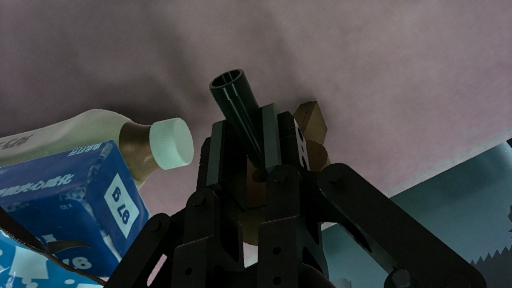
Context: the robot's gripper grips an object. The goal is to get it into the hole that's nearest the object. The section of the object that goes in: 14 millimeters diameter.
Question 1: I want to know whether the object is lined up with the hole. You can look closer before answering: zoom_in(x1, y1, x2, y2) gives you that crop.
zoom_in(100, 20, 340, 260)
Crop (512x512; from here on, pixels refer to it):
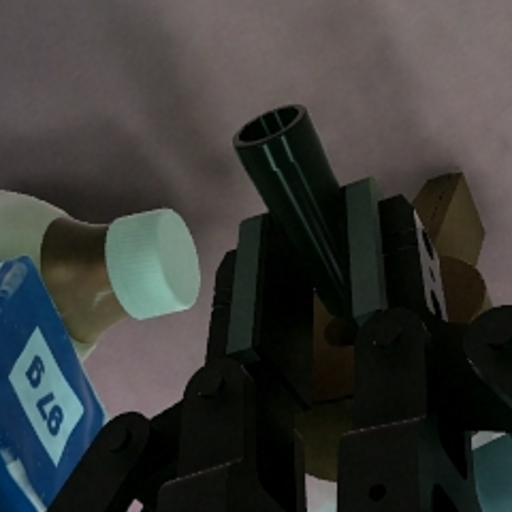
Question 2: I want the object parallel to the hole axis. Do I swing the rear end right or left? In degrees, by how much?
right, 1°
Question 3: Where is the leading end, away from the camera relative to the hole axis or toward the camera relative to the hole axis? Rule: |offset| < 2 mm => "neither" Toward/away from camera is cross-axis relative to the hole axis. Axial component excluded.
toward
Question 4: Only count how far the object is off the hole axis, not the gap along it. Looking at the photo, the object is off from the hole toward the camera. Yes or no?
Yes
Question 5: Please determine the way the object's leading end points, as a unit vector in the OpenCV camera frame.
[0.39, 0.79, 0.48]
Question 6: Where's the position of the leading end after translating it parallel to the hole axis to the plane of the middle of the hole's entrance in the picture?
[375, 346]
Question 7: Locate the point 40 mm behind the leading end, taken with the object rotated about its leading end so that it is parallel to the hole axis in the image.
[278, 131]
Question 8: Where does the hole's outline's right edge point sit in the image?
[400, 304]
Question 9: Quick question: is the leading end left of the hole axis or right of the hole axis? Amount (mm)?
0 mm
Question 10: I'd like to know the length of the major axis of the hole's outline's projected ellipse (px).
84 px
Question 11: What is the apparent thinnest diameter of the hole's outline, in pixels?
38 px
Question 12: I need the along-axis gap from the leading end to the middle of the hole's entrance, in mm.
13 mm
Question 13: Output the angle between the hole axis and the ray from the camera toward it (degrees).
63°
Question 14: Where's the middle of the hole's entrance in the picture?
[362, 321]
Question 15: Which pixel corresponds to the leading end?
[353, 299]
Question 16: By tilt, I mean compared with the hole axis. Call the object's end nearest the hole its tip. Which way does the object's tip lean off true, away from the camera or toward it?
Away
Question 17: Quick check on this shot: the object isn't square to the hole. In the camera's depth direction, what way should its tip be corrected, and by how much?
Toward the camera, 6°
